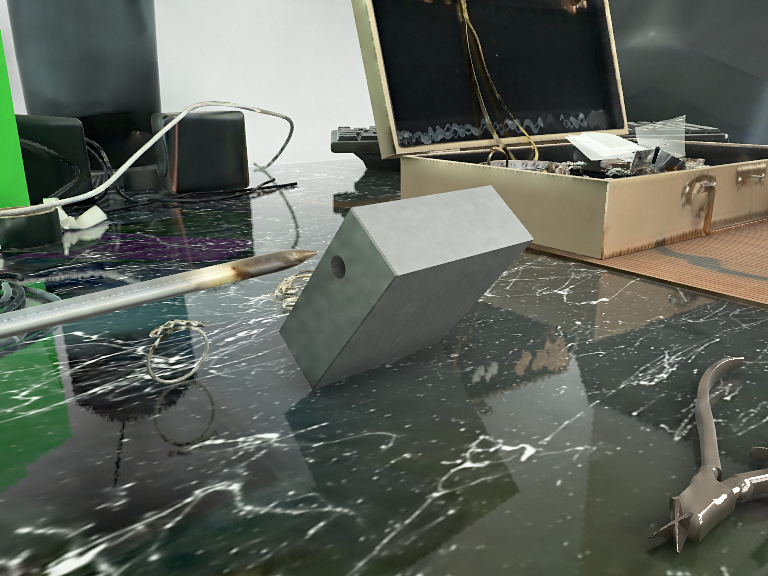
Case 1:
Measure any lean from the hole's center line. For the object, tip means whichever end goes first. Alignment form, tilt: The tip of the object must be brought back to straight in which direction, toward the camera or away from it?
The tip must be brought back 12° away from the camera.
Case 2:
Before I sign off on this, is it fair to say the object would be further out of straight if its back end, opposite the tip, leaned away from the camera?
Yes
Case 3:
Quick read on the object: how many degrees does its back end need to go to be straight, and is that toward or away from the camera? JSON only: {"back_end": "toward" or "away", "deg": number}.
{"back_end": "toward", "deg": 12}
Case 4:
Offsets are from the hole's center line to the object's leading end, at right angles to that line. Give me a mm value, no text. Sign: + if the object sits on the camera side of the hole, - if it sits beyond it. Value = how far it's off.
-1
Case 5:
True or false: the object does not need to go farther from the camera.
True
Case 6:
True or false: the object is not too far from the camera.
False
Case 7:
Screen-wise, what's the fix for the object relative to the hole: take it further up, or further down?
Take it further down on the screen.
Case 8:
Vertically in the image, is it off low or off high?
High
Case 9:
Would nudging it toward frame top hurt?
Yes
